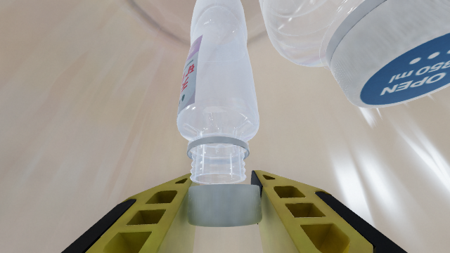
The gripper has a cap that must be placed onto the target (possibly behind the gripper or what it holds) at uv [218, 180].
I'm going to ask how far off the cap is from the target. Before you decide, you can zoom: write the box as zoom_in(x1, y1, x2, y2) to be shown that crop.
zoom_in(170, 140, 280, 250)
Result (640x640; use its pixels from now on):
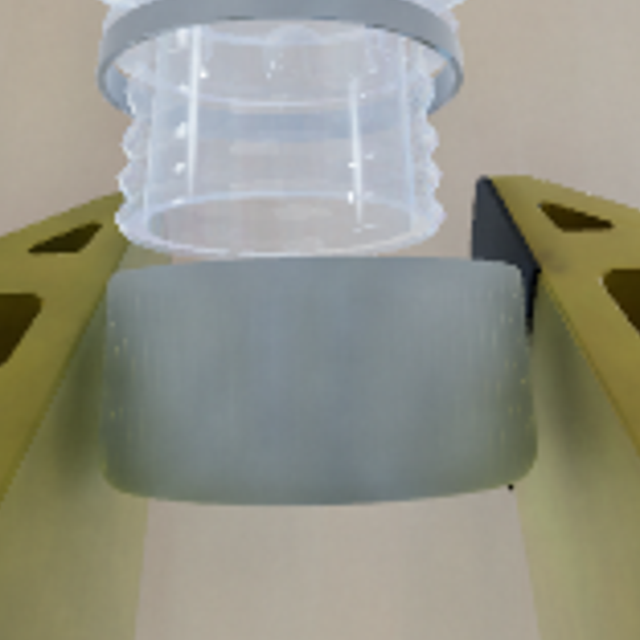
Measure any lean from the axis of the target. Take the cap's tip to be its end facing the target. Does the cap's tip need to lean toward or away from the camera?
It needs to lean away from the camera.
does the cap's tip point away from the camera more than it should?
no
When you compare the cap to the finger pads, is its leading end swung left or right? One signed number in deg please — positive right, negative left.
1
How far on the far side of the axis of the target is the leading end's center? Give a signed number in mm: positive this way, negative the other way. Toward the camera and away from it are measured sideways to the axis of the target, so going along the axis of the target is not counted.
0.6
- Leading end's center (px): (315, 276)
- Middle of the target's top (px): (280, 233)
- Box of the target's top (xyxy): [113, 193, 444, 262]
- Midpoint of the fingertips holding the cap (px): (314, 217)
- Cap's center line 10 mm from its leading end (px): (317, 408)
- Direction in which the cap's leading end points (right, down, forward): [-0.02, -0.89, 0.45]
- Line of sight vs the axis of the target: 79°
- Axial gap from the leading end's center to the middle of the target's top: 3.5 mm
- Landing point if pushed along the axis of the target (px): (314, 234)
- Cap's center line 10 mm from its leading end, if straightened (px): (317, 408)
